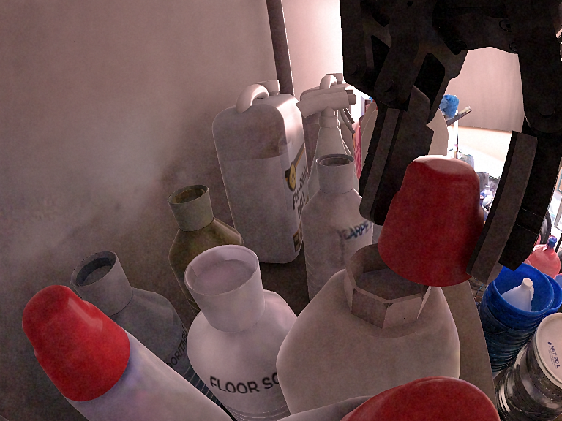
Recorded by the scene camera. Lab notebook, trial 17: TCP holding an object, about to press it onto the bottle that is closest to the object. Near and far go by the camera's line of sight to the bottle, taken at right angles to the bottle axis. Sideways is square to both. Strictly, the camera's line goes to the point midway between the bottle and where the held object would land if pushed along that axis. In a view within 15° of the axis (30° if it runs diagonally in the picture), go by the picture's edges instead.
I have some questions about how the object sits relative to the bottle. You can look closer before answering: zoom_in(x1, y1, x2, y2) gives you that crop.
zoom_in(272, 110, 562, 400)
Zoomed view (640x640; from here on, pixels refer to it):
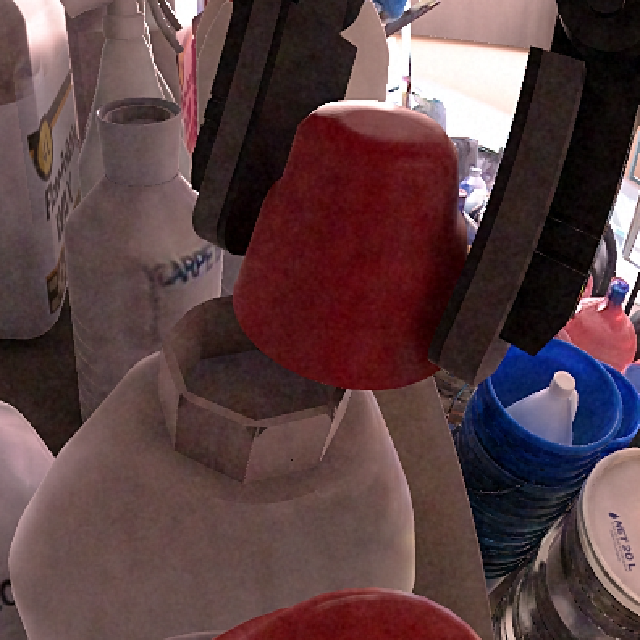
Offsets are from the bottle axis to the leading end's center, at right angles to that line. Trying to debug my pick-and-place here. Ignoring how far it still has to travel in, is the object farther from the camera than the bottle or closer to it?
Farther
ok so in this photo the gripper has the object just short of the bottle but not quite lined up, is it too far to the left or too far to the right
too far to the right
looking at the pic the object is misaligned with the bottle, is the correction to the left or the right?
to the left
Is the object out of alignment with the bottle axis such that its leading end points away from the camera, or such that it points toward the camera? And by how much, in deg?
away, 0.8 degrees
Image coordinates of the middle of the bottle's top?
[261, 351]
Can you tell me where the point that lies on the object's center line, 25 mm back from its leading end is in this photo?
[376, 146]
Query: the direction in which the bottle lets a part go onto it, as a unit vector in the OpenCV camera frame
[0.13, 0.87, 0.48]
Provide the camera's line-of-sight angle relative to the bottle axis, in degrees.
48.6 degrees
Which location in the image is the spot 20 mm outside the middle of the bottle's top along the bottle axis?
[277, 225]
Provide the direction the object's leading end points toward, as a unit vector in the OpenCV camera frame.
[0.13, 0.86, 0.49]
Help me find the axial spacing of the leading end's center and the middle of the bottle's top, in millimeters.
2.9 mm
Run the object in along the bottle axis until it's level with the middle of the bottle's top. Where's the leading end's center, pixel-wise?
[344, 323]
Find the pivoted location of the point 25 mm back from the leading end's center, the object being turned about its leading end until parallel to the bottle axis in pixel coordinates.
[376, 145]
